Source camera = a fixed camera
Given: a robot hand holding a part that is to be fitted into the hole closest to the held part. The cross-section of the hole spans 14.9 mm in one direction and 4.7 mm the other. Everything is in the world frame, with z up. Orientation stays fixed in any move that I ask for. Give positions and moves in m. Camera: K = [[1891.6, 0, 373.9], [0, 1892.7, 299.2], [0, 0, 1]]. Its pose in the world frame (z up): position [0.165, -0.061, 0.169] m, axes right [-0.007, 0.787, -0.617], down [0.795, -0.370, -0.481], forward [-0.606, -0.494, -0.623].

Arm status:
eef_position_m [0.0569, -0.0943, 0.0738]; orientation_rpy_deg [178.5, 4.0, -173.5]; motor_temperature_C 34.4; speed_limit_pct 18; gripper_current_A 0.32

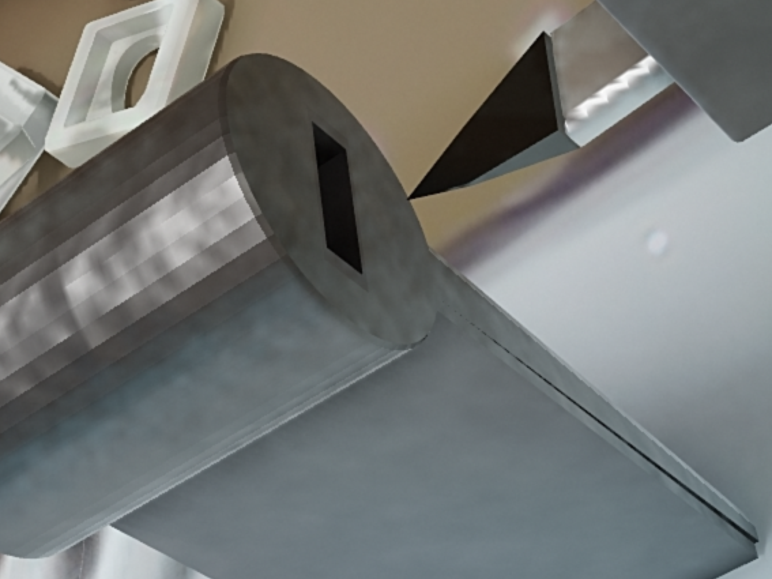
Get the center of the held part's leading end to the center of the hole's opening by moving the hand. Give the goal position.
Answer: [0.0563, -0.0990, 0.0773]

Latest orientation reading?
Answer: [178.5, 4.0, -173.5]
